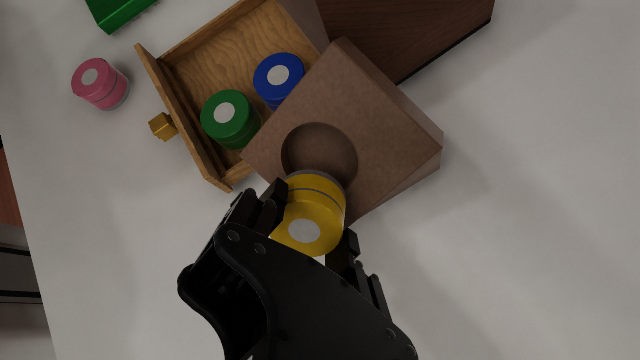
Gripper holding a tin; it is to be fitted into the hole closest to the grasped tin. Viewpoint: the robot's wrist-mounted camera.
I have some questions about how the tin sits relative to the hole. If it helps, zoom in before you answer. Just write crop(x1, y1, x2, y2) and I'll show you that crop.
crop(190, 60, 410, 280)
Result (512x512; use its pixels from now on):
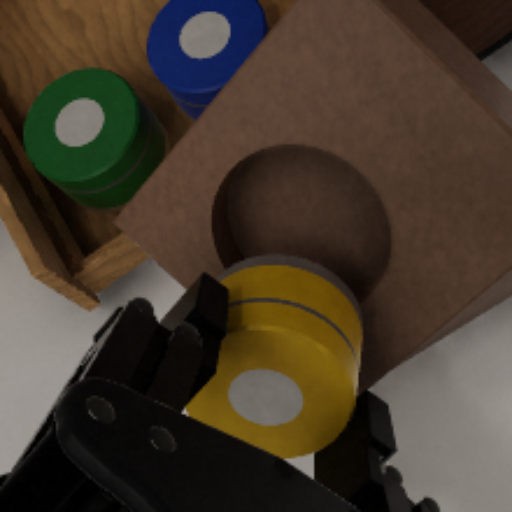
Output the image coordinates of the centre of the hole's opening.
(299, 234)
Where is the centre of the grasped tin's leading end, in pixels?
(282, 320)
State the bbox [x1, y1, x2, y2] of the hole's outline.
[211, 144, 391, 318]
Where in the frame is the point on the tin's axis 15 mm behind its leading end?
(273, 361)
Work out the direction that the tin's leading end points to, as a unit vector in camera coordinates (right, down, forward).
[0.12, -0.57, 0.81]
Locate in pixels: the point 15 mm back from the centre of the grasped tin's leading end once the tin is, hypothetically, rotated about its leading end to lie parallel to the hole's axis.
(263, 351)
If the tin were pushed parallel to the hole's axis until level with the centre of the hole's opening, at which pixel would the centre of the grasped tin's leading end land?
(292, 304)
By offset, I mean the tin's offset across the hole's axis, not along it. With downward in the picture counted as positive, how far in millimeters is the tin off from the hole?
+19 mm
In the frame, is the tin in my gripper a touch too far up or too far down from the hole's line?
down
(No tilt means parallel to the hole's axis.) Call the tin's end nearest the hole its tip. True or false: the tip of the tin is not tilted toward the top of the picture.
False
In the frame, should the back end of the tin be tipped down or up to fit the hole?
up
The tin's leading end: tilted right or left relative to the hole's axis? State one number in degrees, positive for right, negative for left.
-9
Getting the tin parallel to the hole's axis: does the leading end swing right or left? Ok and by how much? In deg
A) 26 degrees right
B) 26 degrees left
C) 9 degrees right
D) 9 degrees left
C
